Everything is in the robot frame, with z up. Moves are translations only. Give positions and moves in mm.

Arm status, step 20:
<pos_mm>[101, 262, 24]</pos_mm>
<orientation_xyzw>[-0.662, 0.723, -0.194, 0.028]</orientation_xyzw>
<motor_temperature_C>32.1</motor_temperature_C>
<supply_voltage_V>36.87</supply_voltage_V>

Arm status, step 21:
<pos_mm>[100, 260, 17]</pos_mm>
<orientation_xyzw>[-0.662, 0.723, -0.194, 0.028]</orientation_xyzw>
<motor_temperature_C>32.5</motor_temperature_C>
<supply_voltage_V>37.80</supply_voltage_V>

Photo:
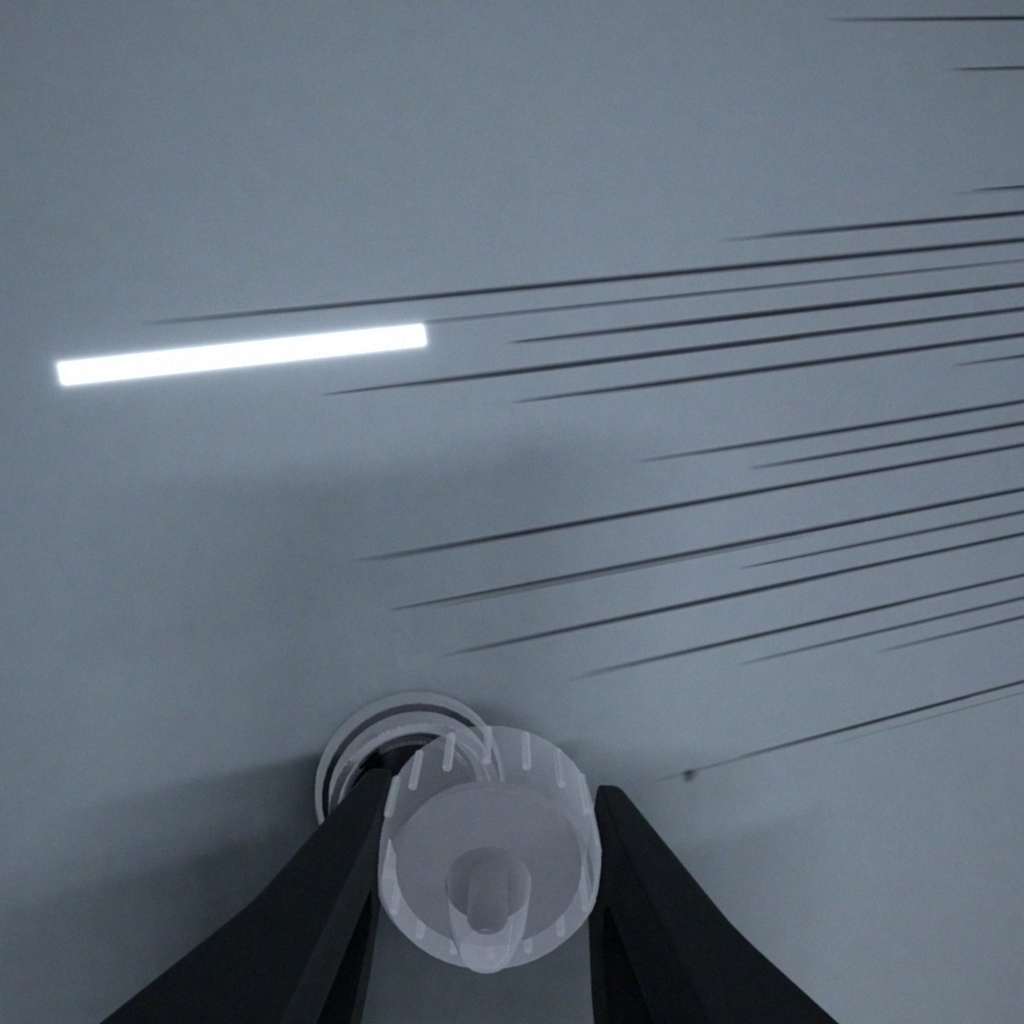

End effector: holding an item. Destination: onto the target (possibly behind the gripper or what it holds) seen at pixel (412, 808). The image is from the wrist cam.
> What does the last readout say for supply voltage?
37.80 V
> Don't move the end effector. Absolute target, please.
[100, 260, 17]
